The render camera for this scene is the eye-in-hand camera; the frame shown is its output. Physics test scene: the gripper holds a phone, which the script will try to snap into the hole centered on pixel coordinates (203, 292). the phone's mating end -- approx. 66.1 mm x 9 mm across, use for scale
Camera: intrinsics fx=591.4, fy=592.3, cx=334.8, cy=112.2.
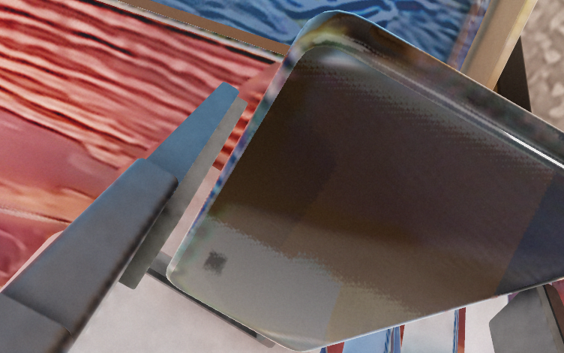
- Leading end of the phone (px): (235, 309)
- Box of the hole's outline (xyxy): [128, 241, 274, 342]
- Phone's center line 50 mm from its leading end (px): (280, 277)
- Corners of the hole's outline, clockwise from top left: (143, 241), (274, 321), (263, 342), (128, 261)
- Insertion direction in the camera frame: [-0.43, 0.53, 0.73]
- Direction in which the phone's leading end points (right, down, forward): [-0.43, 0.47, 0.77]
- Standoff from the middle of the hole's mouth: 22.0 mm
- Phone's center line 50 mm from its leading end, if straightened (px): (280, 266)
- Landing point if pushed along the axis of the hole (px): (219, 324)

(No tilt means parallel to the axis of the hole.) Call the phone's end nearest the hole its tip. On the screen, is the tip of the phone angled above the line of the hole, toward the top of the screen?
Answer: Yes

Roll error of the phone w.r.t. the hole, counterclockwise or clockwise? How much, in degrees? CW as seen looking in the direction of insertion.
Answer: Counterclockwise, 3°

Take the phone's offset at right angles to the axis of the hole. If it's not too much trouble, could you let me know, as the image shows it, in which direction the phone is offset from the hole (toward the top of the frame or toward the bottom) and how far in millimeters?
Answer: Toward the bottom of the frame, 12.5 mm

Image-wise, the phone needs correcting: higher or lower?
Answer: Higher

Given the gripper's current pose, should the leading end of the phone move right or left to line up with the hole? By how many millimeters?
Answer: Left, 8.8 mm

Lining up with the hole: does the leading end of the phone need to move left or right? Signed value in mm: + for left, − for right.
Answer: 8.8
